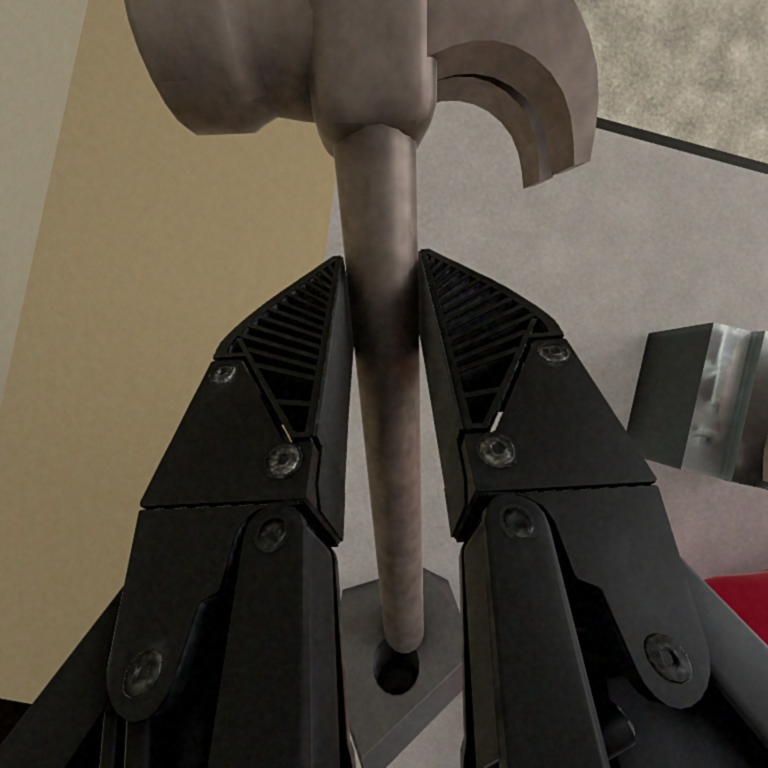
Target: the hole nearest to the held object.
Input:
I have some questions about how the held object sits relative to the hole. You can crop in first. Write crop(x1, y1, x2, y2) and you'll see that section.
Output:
crop(330, 530, 540, 740)
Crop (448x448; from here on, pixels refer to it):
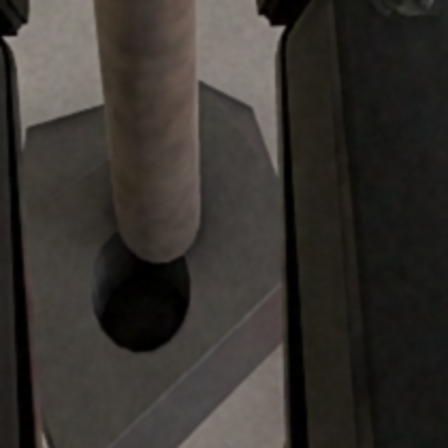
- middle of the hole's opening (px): [140, 283]
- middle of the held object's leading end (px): [157, 210]
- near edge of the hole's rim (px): [146, 352]
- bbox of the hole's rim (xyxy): [90, 224, 190, 351]
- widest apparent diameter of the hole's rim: 128 px
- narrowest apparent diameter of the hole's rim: 101 px
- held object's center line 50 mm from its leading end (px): [149, 84]
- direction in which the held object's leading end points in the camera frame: [0.06, 0.92, 0.39]
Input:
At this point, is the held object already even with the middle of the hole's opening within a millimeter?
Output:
yes
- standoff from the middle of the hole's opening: 0.7 mm
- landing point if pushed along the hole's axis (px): [157, 212]
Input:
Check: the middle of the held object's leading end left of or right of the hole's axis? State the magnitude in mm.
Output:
right, 6.3 mm
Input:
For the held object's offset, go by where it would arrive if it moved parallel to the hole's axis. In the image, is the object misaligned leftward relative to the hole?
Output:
No
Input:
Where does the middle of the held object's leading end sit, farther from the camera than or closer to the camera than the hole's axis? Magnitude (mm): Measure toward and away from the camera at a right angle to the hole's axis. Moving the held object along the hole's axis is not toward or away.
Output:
farther, 14.3 mm
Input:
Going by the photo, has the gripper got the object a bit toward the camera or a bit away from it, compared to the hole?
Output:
A bit away from the camera, 14.3 mm.
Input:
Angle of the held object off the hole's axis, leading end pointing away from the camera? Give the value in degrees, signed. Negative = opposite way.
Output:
1
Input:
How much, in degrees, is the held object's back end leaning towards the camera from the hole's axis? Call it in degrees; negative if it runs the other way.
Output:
1
